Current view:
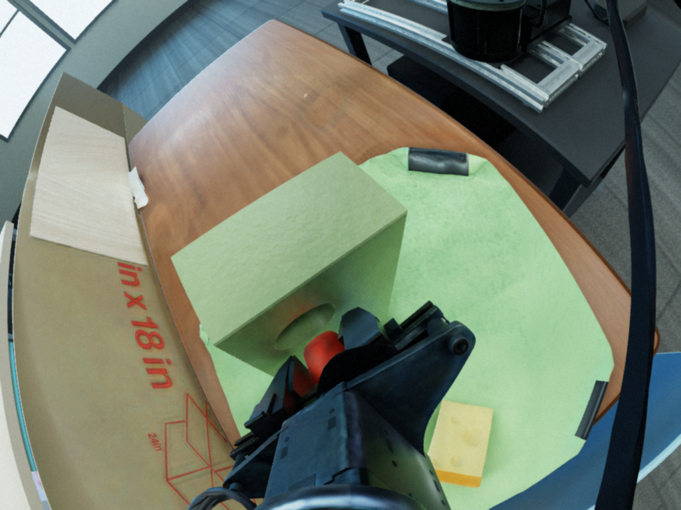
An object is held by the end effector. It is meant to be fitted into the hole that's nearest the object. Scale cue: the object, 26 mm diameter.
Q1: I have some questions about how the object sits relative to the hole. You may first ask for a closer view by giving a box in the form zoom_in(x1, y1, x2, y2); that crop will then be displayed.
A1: zoom_in(240, 260, 380, 400)
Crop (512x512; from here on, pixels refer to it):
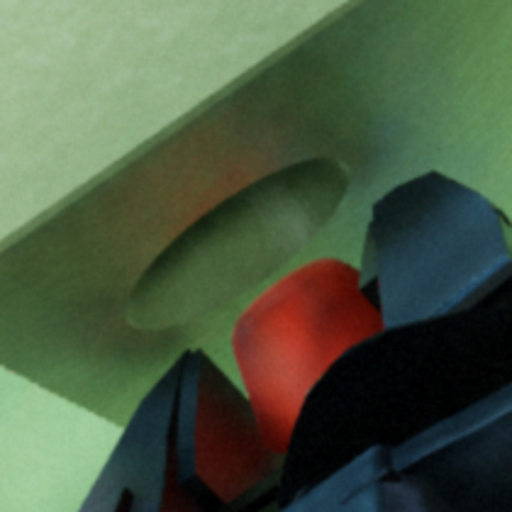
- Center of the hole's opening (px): [240, 248]
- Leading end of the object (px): [272, 285]
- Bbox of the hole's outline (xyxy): [126, 157, 349, 330]
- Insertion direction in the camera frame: [-0.60, -0.68, 0.43]
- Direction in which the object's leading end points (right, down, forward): [-0.62, -0.76, 0.20]
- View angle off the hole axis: 71.2 degrees
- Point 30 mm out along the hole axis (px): [396, 452]
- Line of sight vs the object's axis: 87.3 degrees
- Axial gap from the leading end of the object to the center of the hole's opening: 3 mm
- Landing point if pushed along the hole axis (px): [258, 266]
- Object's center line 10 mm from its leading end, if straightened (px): [320, 348]
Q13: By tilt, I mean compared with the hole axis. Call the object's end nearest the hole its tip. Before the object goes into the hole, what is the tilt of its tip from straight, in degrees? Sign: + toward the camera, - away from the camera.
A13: +13.8°
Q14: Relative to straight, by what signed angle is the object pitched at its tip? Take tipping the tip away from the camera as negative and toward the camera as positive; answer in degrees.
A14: +13.8°
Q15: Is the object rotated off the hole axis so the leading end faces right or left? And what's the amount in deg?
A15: Left, 1.5 degrees
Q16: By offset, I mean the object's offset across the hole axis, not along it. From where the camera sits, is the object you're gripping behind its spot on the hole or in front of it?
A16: Behind
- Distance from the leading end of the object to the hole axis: 10 mm
